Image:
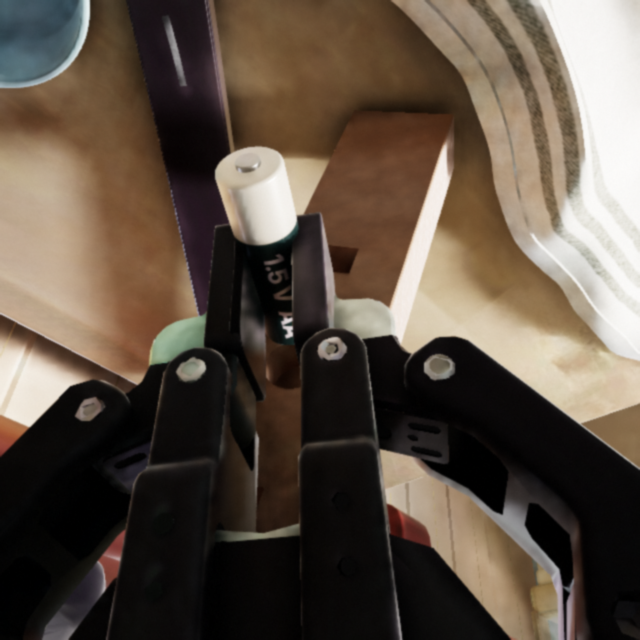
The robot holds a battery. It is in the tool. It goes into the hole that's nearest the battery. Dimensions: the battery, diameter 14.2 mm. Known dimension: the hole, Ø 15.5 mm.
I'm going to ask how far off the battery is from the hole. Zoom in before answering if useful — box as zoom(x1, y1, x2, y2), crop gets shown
zoom(190, 170, 470, 450)
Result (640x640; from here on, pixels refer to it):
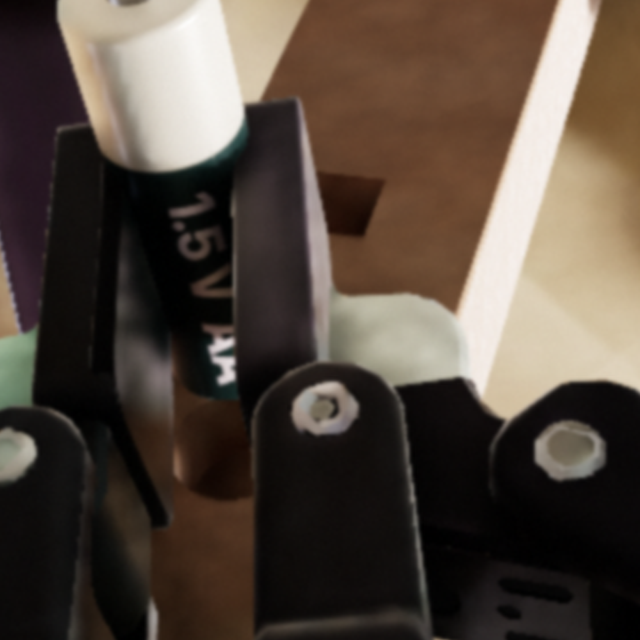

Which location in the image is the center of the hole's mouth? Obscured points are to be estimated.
(234, 444)

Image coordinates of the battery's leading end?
(234, 358)

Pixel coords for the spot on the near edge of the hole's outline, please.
(250, 496)

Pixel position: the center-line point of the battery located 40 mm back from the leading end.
(156, 72)

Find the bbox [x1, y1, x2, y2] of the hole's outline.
[170, 392, 300, 500]

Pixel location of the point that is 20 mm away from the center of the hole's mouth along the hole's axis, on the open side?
(200, 335)

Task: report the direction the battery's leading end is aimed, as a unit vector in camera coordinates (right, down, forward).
[0.15, 0.67, 0.73]

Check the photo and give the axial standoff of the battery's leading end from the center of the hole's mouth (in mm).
12.3 mm

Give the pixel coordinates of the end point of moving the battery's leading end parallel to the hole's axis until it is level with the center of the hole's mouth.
(254, 423)

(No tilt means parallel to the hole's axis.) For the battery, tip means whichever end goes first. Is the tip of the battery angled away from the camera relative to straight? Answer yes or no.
no

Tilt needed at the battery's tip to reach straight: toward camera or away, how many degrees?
Away, 2°

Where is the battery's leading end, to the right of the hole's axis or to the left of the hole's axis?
right

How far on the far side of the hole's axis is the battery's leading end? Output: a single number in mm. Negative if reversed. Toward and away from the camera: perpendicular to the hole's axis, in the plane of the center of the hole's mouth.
2.2

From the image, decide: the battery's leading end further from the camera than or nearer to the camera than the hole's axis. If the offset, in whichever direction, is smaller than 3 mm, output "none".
none

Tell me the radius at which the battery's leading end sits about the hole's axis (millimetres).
3.6 mm
